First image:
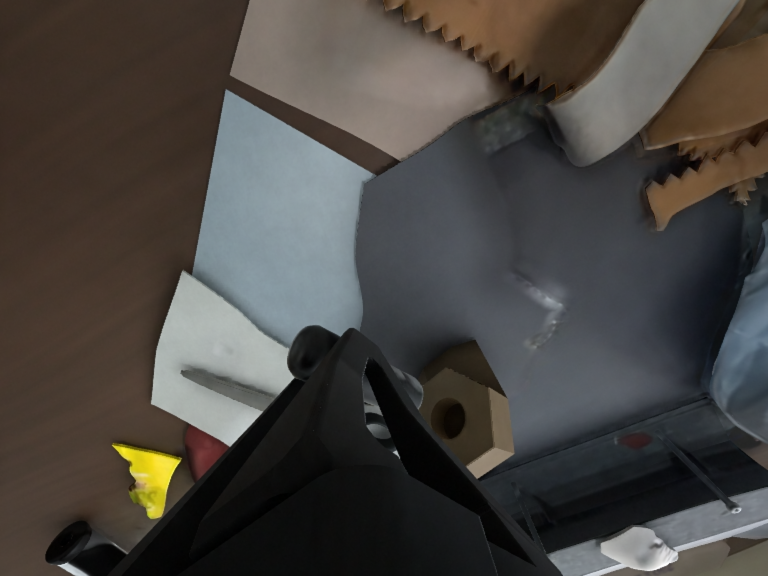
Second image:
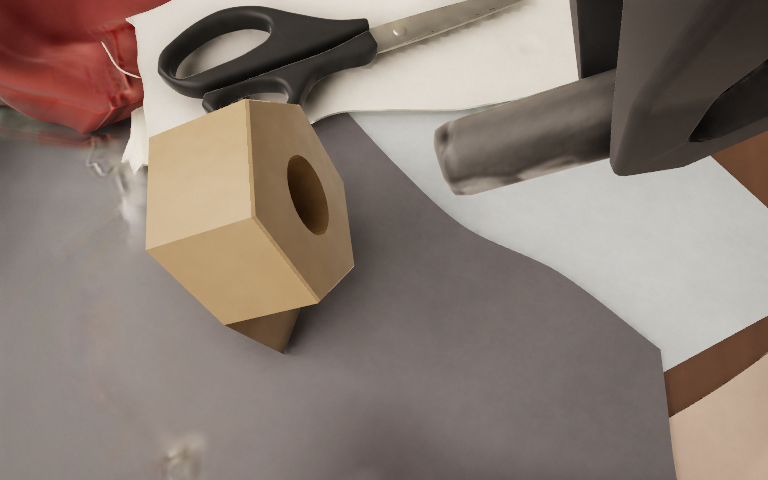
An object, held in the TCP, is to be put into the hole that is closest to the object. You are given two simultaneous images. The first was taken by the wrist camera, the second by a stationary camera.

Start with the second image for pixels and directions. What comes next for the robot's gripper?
Tilt the object's tail end 3 deg nearer to the camera, pivoting on its leading end. Shift the object 2 mm toward the top of the picture and 2 mm nearer to the camera. Then push it straight in.
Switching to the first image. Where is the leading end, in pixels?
[411, 398]
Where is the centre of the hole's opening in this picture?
[447, 417]
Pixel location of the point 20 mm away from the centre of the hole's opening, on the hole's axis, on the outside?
[425, 409]
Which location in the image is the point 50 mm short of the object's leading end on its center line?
[322, 359]
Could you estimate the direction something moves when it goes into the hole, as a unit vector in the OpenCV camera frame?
[0.61, 0.45, 0.65]
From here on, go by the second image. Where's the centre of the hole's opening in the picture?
[309, 195]
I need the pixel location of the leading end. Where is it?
[438, 163]
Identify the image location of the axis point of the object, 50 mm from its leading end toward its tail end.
[693, 88]
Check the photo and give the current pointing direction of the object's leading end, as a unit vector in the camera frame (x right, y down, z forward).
[-0.94, 0.25, 0.23]
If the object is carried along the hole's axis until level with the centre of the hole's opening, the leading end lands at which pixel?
[315, 201]
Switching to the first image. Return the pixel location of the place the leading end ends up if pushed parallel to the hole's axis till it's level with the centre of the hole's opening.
[445, 412]
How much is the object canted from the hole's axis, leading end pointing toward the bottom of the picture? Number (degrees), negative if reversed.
1
